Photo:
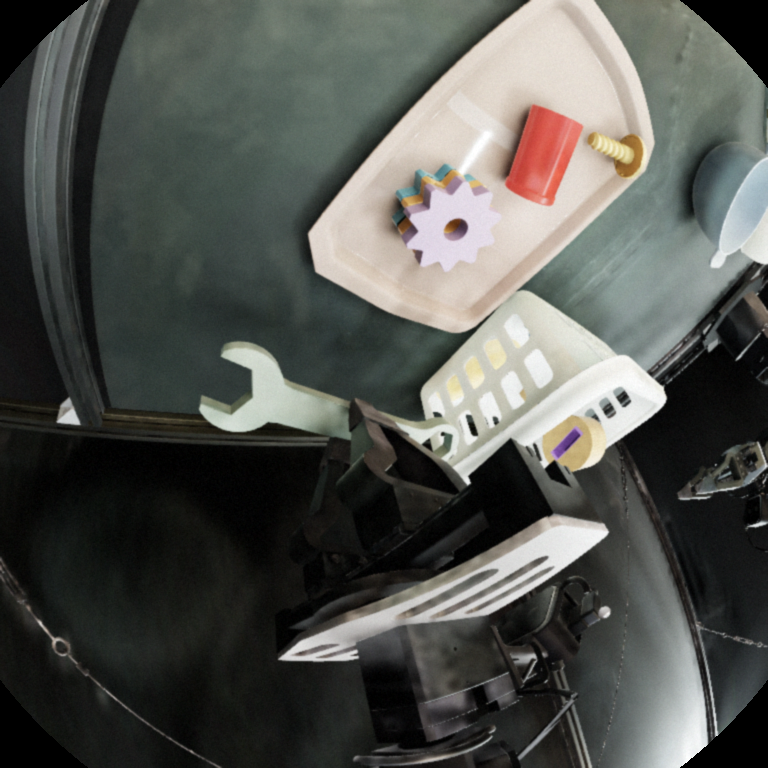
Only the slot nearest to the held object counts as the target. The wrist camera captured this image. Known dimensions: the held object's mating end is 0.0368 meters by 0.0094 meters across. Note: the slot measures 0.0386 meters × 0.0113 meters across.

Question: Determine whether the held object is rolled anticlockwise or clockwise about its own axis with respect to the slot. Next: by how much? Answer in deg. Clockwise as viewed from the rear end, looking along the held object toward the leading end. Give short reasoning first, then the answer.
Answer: Across its leading end, its midline runs from (444, 457) to (455, 440)
Matched to the slot, that would run from (443, 455) to (457, 442)
So it's rolled about 15° anticlockwise
Answer: anticlockwise, 15°
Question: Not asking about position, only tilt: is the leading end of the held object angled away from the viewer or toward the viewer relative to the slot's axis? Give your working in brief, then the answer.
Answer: Leading end at (450, 448)
50 mm back along its center line: (397, 434)
If it were straight, that would be at (393, 449)
The difference has a component of 2.2 px toward the viewer
At about 1.01 px/mm, that's 2.2 / 1.01 = 2.2 mm
Its rear end leans asin(2.2 / 50) = 3° that way, so its leading end points away from the viewer
Answer: away
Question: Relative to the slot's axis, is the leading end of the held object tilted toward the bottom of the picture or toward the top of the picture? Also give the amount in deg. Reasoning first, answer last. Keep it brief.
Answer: Leading end at (450, 448)
50 mm back along its center line: (397, 434)
If it were straight, that would be at (393, 449)
The difference has a component of 15.4 px toward the top of the picture
At about 1.65 px/mm, that's 15.4 / 1.65 = 9.3 mm
Its rear end leans asin(9.3 / 50) = 11° that way, so its leading end points toward the bottom of the picture
Answer: down, 11°
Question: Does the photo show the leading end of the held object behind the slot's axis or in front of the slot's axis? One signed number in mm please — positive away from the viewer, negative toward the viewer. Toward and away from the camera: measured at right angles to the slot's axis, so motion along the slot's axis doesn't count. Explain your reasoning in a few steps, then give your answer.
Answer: Leading end at (450, 448), slot at (566, 443)
Gap along the axis ≈ 193.8 mm
Pushed straight in, it lands at (562, 443)
Its miss has a component of 3.5 px away from the viewer
Scale that way ≈ 0.77 px/mm
Offset = 3.5 / 0.77 = 4.5 mm
Answer: +4.5
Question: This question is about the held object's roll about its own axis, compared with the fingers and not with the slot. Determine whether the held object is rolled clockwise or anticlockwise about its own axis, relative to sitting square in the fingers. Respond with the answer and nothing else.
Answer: anticlockwise
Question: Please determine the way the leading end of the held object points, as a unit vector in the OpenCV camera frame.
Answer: [0.77, 0.30, 0.56]
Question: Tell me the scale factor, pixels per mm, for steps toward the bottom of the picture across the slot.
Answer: 0.9
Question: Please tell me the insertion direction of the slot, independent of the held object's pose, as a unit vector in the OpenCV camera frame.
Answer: [0.81, 0.11, 0.57]
